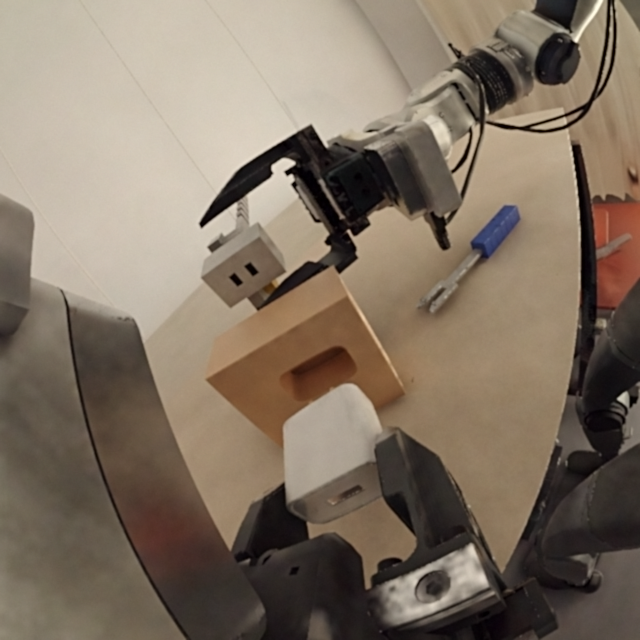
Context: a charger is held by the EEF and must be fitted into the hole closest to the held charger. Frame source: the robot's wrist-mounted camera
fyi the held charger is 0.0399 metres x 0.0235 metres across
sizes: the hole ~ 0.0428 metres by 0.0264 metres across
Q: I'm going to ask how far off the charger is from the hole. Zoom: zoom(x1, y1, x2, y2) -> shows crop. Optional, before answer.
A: zoom(170, 220, 460, 510)
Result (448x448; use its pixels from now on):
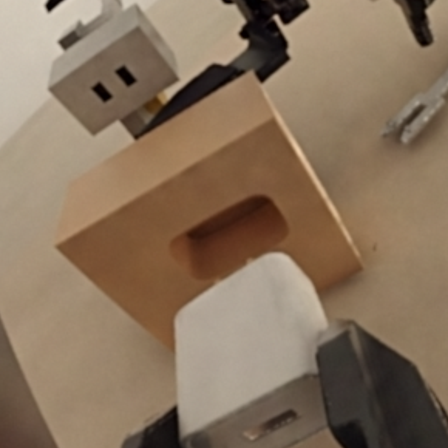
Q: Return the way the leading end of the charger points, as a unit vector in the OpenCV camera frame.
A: [-0.11, -0.39, 0.91]
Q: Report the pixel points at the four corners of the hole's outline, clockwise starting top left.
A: [159, 244], [263, 186], [296, 234], [199, 286]
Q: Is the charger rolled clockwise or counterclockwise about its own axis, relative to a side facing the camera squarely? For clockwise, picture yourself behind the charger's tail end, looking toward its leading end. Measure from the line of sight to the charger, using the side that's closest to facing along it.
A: counterclockwise
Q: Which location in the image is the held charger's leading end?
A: [237, 273]
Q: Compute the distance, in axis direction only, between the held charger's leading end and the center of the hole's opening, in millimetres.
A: 23.0 mm
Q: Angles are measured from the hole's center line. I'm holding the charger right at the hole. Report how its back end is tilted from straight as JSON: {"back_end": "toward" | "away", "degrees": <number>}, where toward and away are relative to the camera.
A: {"back_end": "toward", "degrees": 7}
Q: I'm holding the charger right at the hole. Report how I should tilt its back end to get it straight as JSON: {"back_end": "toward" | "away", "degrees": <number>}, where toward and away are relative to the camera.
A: {"back_end": "away", "degrees": 7}
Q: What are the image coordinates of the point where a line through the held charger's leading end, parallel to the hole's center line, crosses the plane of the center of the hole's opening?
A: [227, 229]
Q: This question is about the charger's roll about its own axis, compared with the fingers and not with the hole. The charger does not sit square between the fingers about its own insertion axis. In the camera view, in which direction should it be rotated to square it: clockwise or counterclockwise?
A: Clockwise
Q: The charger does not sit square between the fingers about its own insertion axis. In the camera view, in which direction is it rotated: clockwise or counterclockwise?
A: Counterclockwise
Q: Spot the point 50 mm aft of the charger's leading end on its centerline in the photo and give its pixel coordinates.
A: [261, 393]
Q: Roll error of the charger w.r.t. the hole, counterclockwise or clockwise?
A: counterclockwise
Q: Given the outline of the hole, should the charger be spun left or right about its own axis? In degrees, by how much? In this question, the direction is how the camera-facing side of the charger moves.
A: right, 5°
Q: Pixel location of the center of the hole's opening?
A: [229, 240]
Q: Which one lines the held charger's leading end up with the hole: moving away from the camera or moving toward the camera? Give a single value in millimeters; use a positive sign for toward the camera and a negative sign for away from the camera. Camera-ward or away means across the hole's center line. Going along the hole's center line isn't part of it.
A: -5.1
